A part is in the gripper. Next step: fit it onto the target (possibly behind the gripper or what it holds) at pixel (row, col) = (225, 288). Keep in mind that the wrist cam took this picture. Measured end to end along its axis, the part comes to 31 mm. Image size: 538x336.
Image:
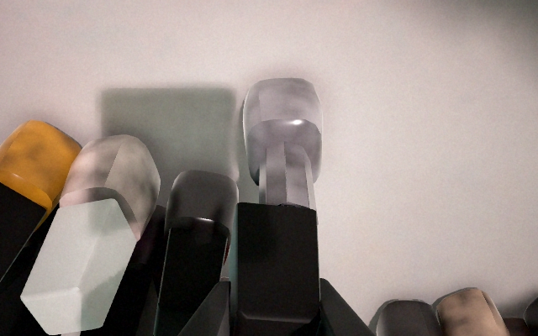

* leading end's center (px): (271, 236)
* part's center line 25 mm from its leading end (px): (273, 319)
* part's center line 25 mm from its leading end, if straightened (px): (272, 319)
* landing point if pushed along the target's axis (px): (271, 225)
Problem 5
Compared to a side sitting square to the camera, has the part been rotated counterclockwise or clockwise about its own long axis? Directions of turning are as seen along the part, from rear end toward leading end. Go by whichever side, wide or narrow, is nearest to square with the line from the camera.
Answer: clockwise
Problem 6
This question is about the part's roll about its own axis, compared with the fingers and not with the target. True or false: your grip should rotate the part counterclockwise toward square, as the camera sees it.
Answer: True
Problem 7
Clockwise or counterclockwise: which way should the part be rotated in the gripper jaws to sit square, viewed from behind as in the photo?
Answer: Counterclockwise
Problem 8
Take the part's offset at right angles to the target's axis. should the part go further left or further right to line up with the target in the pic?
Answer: further right
